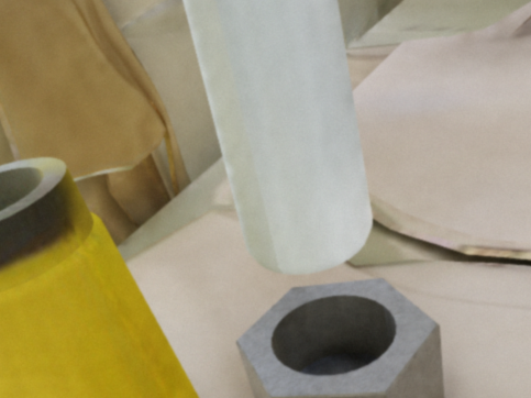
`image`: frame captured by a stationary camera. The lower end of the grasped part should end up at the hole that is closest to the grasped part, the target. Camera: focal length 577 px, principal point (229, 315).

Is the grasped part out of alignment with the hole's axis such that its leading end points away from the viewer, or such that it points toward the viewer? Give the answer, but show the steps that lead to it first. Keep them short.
Leading end at (309, 238)
50 mm back along its center line: (272, 62)
If it were straight, that would be at (272, 58)
The difference has a component of 3.1 px toward the viewer
At about 1.0 px/mm, that's 3.1 / 1.0 = 3.1 mm
Its upper end leans asin(3.1 / 50) = 4° that way, so its leading end points away from the viewer
=> Away
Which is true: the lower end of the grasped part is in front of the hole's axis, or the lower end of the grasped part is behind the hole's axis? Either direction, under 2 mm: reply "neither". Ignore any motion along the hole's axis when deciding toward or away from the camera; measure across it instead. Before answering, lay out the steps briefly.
Leading end at (309, 238), hole at (331, 332)
Gap along the axis ≈ 28.0 mm
Pushed straight in, it lands at (325, 315)
Its miss has a component of 18.0 px away from the viewer
Scale that way ≈ 1.99 px/mm
Offset = 18.0 / 1.99 = 9.0 mm
=> Behind
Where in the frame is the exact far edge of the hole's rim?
(324, 297)
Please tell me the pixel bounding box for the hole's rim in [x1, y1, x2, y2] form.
[271, 295, 396, 375]
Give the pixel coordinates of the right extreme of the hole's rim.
(395, 319)
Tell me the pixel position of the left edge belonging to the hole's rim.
(271, 344)
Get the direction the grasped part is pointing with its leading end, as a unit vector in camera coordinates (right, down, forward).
[0.26, 0.74, 0.62]
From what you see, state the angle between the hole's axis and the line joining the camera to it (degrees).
51 degrees
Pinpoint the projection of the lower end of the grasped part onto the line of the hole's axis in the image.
(316, 254)
